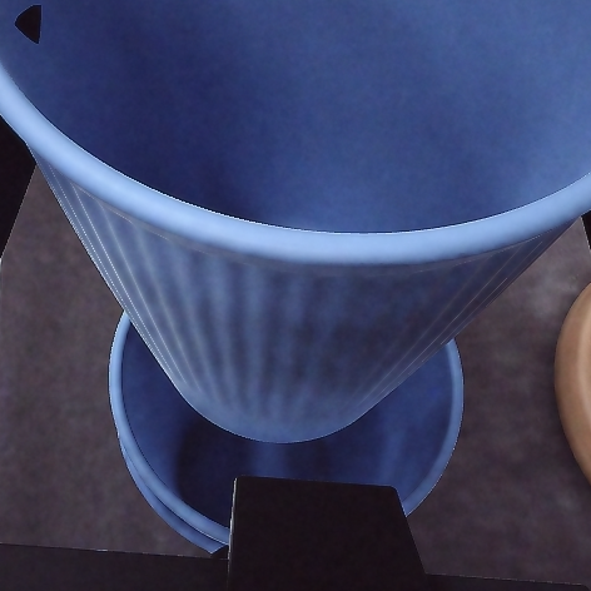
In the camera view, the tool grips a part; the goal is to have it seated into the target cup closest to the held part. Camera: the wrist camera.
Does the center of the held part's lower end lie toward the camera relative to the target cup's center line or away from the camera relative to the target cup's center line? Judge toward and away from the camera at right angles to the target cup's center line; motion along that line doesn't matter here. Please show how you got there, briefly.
Lower end at (279, 326), target cup at (290, 367)
Gap along the axis ≈ 4.4 mm
Pushed straight in, it lands at (277, 333)
Its miss has a component of 28.9 px away from the camera
Scale that way ≈ 3.96 px/mm
Offset = 28.9 / 3.96 = 7.3 mm
So: away

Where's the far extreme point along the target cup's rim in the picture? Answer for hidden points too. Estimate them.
(333, 231)

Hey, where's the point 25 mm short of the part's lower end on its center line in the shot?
(286, 275)

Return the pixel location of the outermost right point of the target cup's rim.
(451, 420)

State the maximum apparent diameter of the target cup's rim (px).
336

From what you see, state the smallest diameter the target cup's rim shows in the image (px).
313

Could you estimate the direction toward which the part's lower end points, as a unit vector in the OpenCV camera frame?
[-0.04, 0.45, 0.89]

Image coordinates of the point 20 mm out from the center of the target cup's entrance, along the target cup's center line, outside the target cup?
(302, 334)

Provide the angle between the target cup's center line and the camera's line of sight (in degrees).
21

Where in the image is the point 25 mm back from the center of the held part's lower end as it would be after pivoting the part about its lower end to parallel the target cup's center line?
(293, 277)
